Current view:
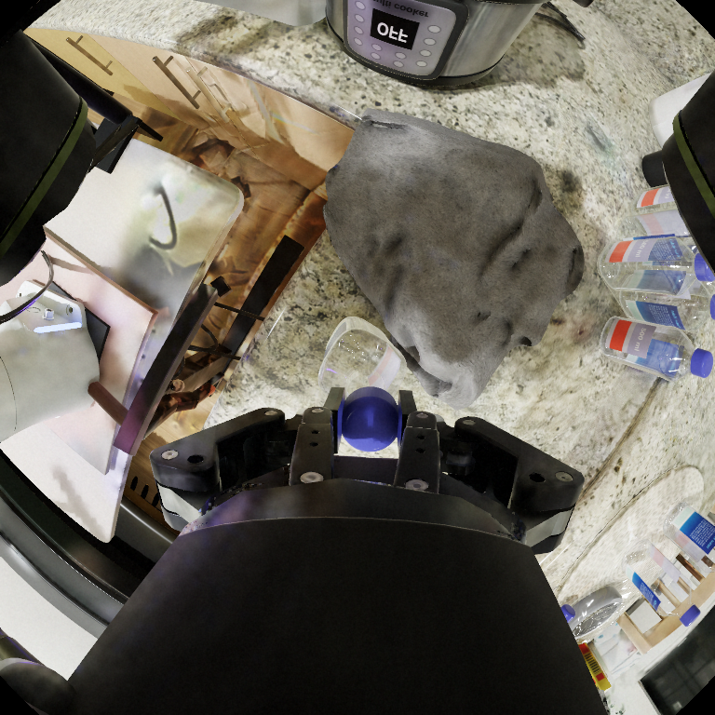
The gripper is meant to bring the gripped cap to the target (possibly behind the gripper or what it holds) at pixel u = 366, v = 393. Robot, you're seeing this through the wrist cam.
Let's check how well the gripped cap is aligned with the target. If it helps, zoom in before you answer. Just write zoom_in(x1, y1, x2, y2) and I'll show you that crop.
zoom_in(320, 330, 440, 450)
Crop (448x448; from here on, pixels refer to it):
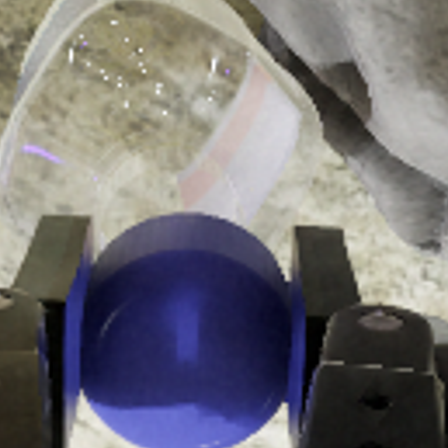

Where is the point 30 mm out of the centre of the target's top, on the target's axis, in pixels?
(186, 300)

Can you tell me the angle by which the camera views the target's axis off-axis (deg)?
18.6°

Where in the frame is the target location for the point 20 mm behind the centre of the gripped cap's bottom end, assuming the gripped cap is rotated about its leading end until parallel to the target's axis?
(197, 368)

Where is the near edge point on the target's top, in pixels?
(159, 166)

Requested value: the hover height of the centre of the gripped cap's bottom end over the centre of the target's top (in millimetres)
30.4 mm

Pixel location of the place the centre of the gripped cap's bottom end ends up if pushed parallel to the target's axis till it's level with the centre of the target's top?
(173, 246)

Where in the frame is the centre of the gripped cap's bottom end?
(186, 312)

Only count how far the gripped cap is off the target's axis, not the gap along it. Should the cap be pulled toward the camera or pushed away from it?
pulled

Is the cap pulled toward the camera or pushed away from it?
pushed

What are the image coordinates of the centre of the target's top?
(173, 237)

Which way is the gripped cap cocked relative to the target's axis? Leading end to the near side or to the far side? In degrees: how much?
Far side, 1.2°

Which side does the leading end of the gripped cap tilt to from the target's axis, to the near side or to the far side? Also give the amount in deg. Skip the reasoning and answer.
Far side, 1.2°

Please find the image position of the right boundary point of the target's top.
(247, 222)

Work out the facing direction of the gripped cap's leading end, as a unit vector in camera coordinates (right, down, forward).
[0.05, -0.20, 0.98]
